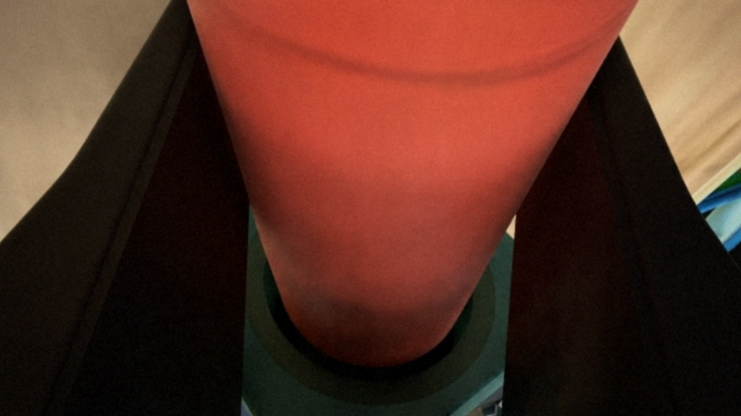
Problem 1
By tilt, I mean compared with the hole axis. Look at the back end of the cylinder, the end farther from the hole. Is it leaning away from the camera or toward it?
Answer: Toward it
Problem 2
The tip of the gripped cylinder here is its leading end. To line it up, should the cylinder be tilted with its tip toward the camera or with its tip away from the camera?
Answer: Tilt it 6° with its tip toward the camera.
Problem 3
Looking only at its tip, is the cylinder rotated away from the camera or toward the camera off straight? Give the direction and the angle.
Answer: Away from the camera, 6°
